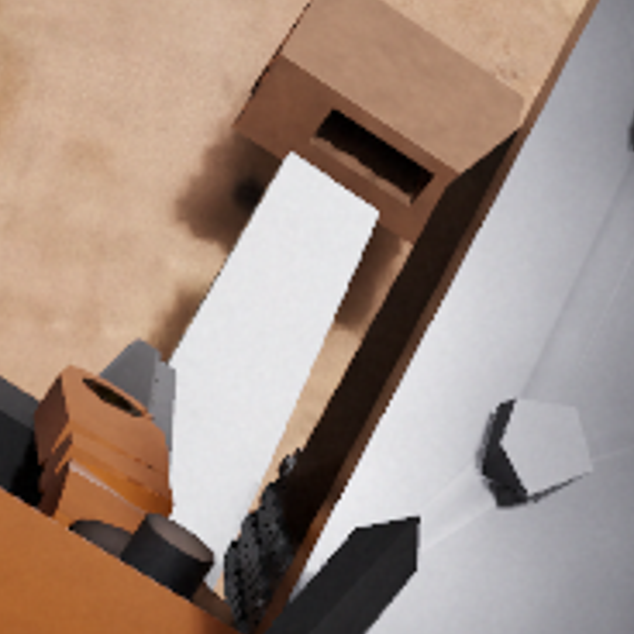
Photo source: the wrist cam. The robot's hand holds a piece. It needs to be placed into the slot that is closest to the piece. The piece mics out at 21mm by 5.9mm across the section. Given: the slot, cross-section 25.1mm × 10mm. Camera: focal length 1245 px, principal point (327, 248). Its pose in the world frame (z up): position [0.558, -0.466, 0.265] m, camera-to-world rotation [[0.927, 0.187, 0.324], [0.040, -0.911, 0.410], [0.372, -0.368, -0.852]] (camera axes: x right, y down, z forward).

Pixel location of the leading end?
(327, 191)

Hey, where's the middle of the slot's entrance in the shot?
(372, 158)

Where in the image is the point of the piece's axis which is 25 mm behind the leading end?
(289, 268)

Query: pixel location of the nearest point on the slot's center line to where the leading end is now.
(355, 197)

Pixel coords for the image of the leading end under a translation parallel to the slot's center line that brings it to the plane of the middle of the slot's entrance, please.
(345, 152)

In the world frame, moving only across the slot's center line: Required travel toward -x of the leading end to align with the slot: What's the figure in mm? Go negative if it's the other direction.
-5

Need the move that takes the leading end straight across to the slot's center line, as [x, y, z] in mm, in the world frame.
[5.1, -1.2, 2.2]

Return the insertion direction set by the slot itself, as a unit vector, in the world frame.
[0.37, 0.84, -0.39]

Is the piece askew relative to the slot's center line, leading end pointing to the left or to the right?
Right

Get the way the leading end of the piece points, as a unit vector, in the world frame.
[0.40, 0.86, -0.33]

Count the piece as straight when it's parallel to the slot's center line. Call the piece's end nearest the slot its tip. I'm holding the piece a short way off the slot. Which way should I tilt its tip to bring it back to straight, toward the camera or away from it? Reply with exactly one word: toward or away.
away

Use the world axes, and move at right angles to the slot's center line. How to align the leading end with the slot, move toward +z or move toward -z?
+z

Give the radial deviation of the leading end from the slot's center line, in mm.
6
